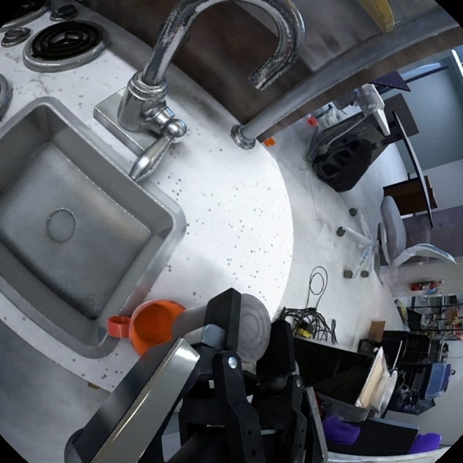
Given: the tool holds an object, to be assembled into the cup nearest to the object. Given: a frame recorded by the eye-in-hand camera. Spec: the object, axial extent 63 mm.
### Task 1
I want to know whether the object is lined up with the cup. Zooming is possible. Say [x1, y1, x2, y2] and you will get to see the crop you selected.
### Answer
[80, 240, 260, 420]
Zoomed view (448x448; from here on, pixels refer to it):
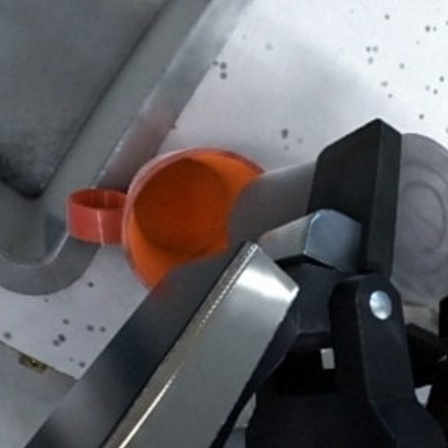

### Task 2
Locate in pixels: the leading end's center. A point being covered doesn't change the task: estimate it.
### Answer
(285, 235)

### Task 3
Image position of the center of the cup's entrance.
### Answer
(208, 233)

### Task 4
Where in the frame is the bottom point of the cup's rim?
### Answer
(213, 306)

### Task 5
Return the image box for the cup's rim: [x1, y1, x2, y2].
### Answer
[127, 154, 283, 306]

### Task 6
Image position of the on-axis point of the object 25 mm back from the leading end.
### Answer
(332, 231)

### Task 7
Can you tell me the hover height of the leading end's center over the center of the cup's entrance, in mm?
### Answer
13.8

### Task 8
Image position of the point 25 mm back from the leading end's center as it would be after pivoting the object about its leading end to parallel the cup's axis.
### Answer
(321, 257)

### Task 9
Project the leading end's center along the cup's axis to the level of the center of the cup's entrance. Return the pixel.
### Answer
(269, 224)

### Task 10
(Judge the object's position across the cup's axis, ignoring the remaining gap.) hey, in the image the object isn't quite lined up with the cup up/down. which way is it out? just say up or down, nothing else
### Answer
up

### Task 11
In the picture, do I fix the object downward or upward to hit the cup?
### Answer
Fix it downward in the picture.

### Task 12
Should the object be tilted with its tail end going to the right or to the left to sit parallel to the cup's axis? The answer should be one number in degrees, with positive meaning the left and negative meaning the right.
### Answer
10.1

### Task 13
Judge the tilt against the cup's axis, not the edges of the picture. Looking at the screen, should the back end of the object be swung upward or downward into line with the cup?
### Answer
downward

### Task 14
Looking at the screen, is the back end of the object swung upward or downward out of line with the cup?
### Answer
upward

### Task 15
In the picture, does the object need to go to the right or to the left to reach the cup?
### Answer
It needs to go to the left.

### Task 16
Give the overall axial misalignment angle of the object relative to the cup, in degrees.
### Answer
19.4

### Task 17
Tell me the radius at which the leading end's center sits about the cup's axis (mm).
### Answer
21.7
